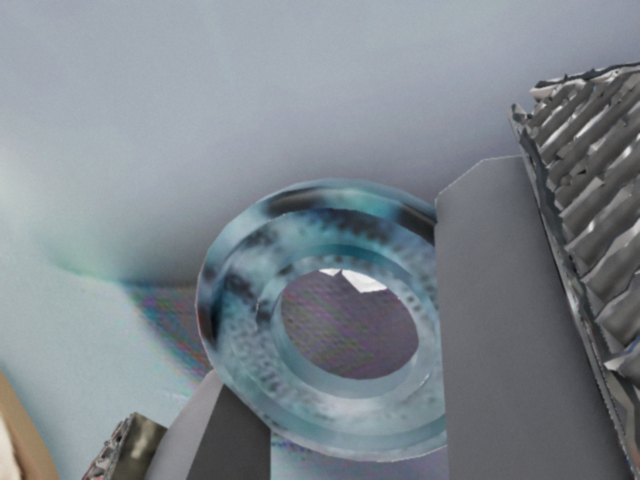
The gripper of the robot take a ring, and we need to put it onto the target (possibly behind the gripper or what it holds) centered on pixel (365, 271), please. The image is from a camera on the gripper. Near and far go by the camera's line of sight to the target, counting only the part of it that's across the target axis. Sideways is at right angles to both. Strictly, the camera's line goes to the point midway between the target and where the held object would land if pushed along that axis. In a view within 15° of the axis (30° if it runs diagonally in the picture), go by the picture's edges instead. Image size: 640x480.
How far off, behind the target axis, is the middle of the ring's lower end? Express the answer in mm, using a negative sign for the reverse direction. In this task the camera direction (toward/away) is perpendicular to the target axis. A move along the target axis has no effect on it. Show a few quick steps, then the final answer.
Leading end at [349, 319], target at [365, 271]
Gap along the axis ≈ 19.7 mm
Pushed straight on, it lands at [379, 267]
Its miss has a component of 11.3 px toward the viewer
Scale that way ≈ 4.62 px/mm
Offset = 11.3 / 4.62 = 2.4 mm
Final answer: -2.4
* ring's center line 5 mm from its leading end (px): [341, 337]
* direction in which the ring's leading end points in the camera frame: [0.27, -0.40, 0.87]
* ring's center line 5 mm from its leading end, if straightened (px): [339, 336]
